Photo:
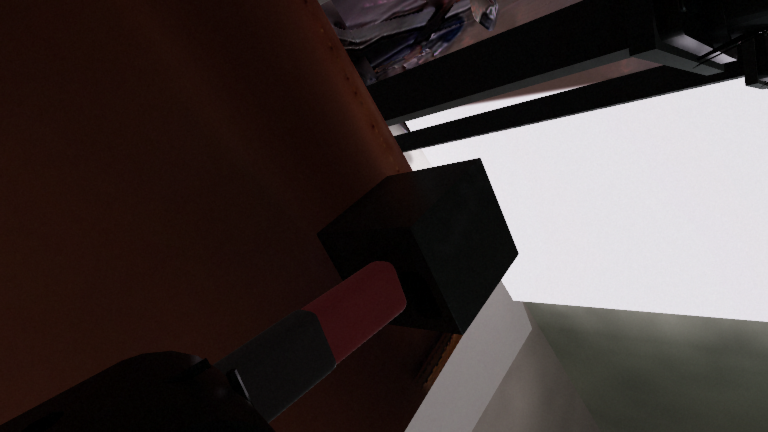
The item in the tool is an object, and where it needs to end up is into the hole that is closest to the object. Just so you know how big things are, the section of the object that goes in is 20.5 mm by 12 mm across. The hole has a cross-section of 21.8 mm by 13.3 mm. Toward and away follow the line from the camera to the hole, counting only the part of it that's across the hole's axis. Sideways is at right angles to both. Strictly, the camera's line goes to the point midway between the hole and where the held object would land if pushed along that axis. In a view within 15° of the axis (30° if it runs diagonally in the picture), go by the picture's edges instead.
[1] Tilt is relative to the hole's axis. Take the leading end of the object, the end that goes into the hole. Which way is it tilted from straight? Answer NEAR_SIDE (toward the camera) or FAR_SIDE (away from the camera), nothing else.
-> FAR_SIDE
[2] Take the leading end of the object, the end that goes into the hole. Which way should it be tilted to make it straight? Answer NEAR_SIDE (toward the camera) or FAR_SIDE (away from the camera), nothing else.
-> NEAR_SIDE
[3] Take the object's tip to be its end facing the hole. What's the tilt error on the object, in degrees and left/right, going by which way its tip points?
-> 8° right
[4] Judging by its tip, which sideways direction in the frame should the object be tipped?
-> Left
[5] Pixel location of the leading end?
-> [393, 281]
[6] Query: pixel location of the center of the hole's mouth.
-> [420, 295]
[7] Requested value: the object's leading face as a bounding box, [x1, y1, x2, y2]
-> [378, 259, 408, 303]
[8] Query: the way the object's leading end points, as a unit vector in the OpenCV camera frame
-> [0.67, -0.41, 0.62]
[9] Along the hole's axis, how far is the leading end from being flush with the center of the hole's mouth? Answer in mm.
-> 2.9 mm
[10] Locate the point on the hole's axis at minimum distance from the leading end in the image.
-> [415, 301]
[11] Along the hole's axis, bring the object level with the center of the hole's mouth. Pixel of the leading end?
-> [398, 276]
